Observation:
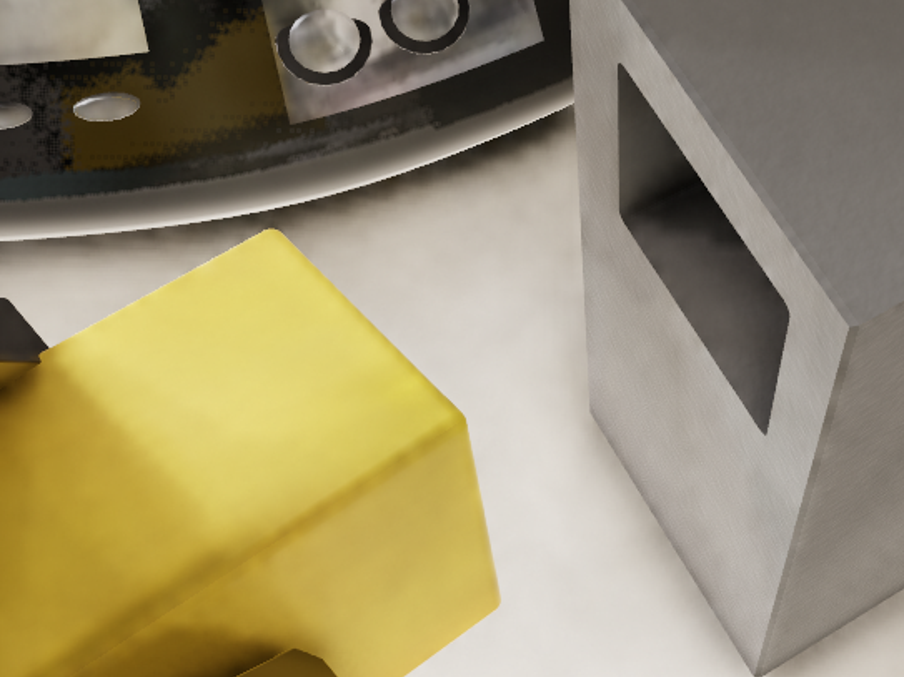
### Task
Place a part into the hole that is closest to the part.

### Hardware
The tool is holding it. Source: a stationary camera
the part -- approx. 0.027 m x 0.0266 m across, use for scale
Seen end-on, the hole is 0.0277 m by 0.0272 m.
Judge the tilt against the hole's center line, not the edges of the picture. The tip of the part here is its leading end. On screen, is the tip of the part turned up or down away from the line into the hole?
up
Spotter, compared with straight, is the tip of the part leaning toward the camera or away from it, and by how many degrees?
Away from the camera, 10°
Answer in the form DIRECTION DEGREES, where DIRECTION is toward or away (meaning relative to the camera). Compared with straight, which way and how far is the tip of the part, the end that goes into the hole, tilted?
away 10
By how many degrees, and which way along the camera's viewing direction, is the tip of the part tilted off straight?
10° away from the camera
